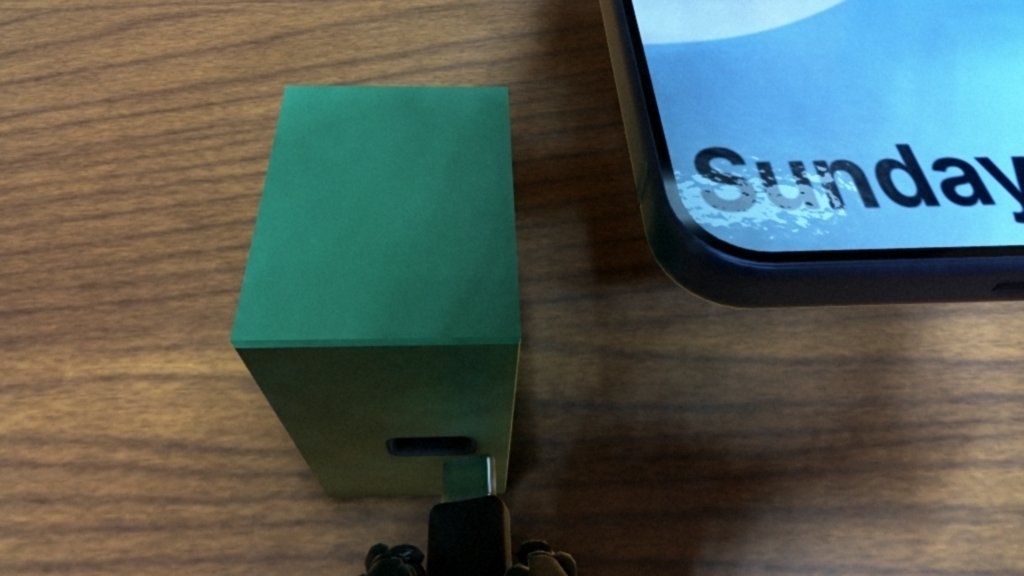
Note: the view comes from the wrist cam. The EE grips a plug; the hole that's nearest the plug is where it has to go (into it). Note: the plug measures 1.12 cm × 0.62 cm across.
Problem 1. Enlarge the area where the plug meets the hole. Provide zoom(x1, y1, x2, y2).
zoom(320, 346, 550, 576)
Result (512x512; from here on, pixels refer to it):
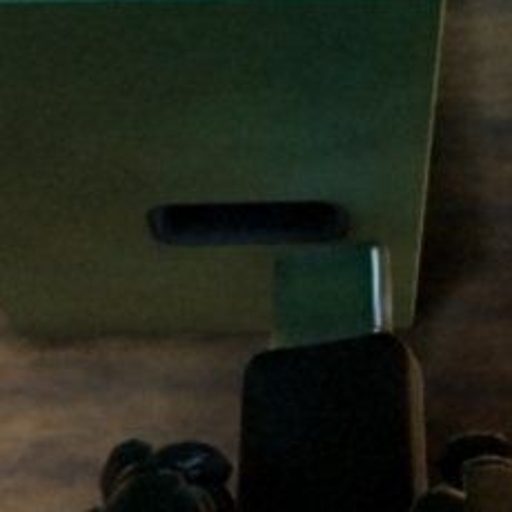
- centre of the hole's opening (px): [249, 223]
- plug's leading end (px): [331, 249]
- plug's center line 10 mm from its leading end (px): [331, 389]
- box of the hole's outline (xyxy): [151, 201, 340, 245]
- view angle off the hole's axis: 69 degrees
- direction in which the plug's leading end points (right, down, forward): [-0.05, -0.72, 0.69]
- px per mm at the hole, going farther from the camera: 5.1
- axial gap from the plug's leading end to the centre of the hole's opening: 2.5 mm
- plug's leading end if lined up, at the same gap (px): [248, 258]
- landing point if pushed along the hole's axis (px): [330, 214]
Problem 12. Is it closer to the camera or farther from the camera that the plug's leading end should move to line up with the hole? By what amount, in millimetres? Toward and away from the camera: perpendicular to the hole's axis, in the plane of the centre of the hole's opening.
1.7 mm farther
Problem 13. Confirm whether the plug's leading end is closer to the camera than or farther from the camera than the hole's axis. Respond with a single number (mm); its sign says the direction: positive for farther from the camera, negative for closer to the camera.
-1.7
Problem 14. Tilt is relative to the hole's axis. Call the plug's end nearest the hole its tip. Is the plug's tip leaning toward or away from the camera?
It's leaning away from the camera.
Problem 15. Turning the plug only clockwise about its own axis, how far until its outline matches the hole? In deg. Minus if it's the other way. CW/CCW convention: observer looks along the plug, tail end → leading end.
17
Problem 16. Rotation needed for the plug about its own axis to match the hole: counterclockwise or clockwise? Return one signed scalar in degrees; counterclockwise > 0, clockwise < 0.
-17
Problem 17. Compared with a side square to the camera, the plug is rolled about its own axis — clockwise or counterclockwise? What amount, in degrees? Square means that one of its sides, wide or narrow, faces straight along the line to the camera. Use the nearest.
18 degrees counterclockwise
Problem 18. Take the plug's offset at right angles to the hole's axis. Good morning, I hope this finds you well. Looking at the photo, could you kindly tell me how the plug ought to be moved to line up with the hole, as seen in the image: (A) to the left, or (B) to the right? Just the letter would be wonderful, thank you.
A
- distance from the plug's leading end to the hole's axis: 5.9 mm
